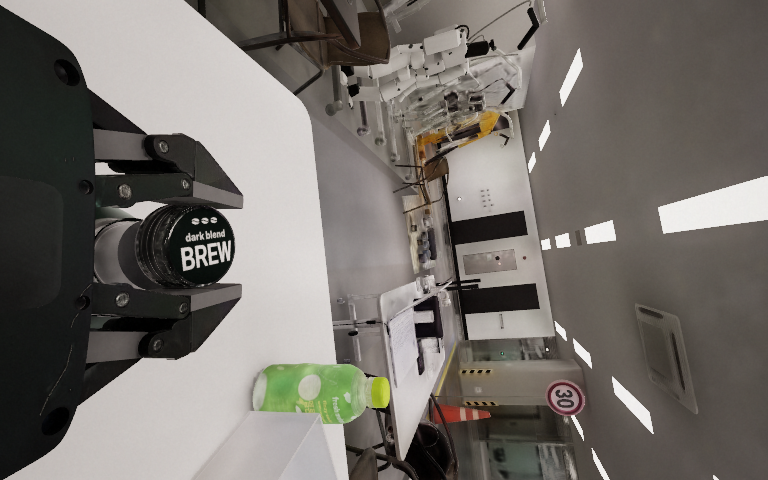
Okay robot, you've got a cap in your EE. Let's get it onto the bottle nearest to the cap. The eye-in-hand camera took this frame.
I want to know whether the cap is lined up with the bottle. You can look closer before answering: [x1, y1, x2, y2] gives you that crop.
[50, 150, 230, 330]
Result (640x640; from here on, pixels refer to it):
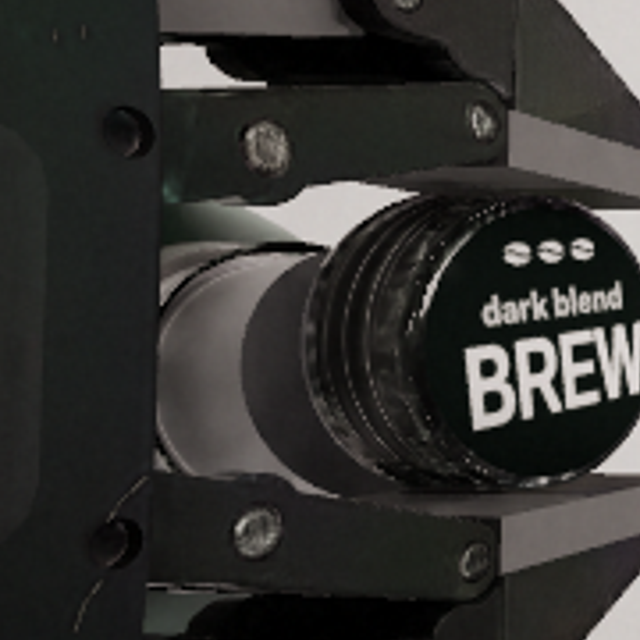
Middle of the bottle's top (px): (382, 372)
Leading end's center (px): (448, 341)
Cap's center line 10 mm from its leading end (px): (506, 341)
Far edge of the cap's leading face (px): (569, 321)
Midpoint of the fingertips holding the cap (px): (594, 342)
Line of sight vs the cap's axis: 38.5 deg
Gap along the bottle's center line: 9.2 mm
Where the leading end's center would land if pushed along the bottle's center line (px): (396, 350)
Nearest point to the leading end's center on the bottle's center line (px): (435, 363)

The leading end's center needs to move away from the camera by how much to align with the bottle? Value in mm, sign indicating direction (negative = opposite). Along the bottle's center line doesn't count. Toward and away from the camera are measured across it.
-2.5

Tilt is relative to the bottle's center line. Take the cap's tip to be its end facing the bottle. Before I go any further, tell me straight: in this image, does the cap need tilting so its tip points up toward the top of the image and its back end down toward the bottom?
No

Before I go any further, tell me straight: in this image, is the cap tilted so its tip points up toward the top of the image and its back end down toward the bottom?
Yes
